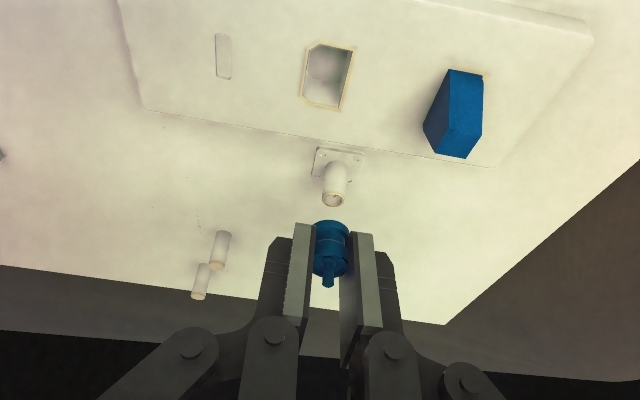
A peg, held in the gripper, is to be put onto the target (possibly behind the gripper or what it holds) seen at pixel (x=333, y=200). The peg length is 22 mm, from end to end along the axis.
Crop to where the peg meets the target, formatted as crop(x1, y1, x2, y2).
crop(260, 190, 400, 330)
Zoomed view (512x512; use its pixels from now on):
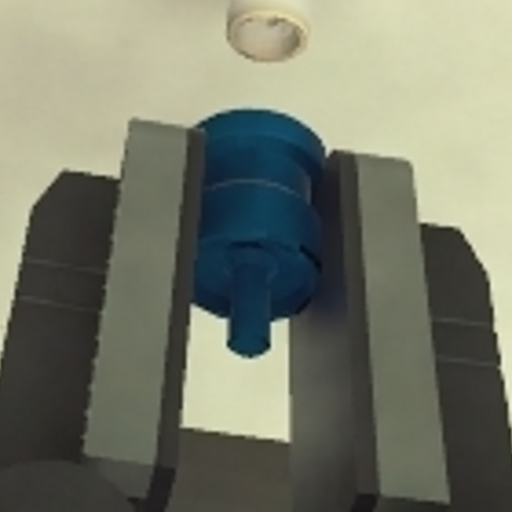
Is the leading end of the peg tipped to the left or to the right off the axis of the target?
Left
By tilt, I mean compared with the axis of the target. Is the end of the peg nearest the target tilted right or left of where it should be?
left
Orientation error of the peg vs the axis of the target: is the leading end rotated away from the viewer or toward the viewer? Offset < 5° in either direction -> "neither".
Away
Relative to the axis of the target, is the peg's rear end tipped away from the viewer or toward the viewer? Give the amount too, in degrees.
Toward, 9°
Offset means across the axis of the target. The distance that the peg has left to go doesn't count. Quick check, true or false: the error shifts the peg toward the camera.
False
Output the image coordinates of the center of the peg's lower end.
[253, 153]
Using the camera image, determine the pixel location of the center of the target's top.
[268, 39]
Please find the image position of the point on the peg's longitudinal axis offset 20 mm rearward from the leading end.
[246, 329]
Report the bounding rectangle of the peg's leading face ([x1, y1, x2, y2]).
[179, 103, 326, 199]
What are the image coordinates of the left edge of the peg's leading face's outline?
[178, 149]
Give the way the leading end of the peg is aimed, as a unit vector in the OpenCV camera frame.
[0.04, -0.70, 0.71]
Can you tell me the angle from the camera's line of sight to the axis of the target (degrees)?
54°
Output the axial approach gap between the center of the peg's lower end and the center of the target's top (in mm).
10.0 mm
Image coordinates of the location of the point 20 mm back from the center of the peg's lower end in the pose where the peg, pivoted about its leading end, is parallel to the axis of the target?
[238, 347]
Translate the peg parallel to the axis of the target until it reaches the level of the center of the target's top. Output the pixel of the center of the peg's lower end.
[259, 67]
